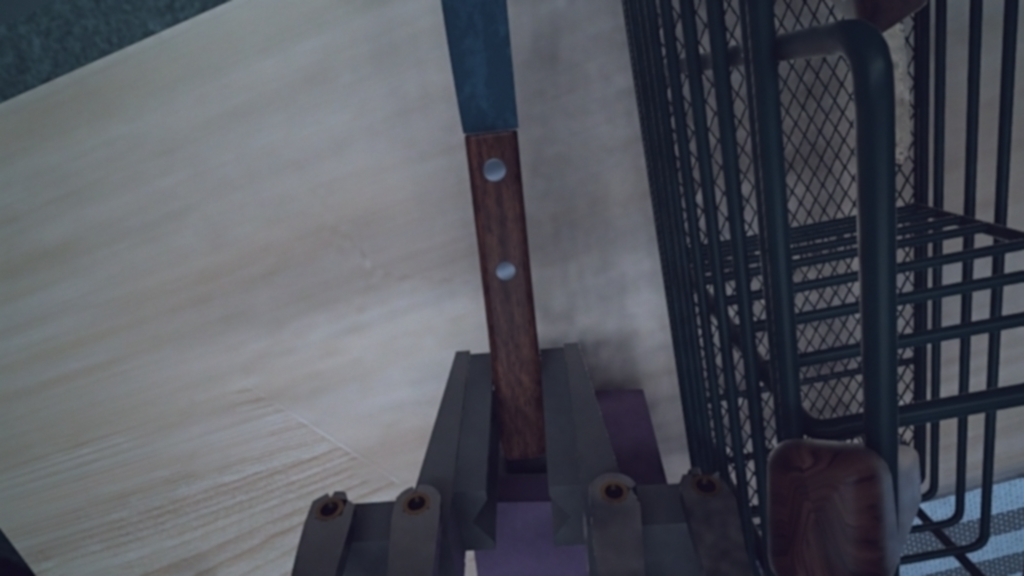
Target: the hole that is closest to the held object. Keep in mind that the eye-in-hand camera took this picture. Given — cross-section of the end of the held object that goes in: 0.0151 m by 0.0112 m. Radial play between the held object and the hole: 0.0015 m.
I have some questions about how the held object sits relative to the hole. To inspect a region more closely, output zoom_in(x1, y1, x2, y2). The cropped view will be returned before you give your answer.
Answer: zoom_in(380, 306, 650, 576)
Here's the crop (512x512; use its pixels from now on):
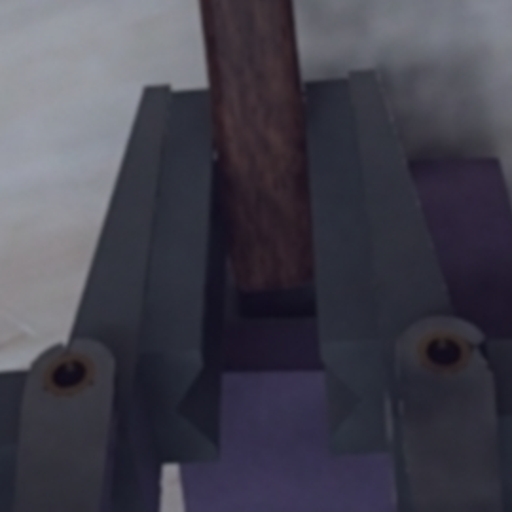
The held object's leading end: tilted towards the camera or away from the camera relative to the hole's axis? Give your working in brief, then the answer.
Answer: Leading end at (276, 277)
30 mm back along its center line: (259, 118)
If it were straight, that would be at (260, 115)
The difference has a component of 2.4 px towards the camera
At about 2.79 px/mm, that's 2.4 / 2.79 = 0.9 mm
Its back end leans asin(0.9 / 30) = 2° that way, so its leading end points away from the camera
Answer: Away
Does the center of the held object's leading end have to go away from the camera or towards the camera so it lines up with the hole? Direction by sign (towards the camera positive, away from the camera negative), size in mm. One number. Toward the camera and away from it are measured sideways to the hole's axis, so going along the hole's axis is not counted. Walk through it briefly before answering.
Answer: Leading end at (276, 277), hole at (284, 292)
Gap along the axis ≈ 6.0 mm
Pushed straight in, it lands at (279, 308)
Its miss has a component of 15.2 px towards the camera
Scale that way ≈ 3.54 px/mm
Offset = 15.2 / 3.54 = 4.3 mm
Answer: -4.3
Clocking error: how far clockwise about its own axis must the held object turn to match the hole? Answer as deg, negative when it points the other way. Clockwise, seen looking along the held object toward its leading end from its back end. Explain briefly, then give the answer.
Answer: Across its leading end, its midline runs from (235, 281) to (316, 273)
Matched to the hole, that would run from (235, 278) to (317, 276)
So it's rolled about 7° counterclockwise
Answer: +7
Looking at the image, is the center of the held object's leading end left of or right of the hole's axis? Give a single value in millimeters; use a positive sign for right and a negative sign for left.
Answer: -1.2
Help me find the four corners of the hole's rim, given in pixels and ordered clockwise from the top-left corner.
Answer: (237, 269), (337, 267), (336, 317), (228, 319)
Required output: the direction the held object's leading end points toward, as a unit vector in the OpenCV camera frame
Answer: [0.10, 0.94, 0.34]
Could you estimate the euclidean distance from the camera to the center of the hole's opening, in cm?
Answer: 19.6 cm
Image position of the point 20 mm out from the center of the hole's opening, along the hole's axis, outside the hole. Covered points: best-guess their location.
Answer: (275, 190)
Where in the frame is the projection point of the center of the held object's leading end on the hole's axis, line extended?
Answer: (282, 262)
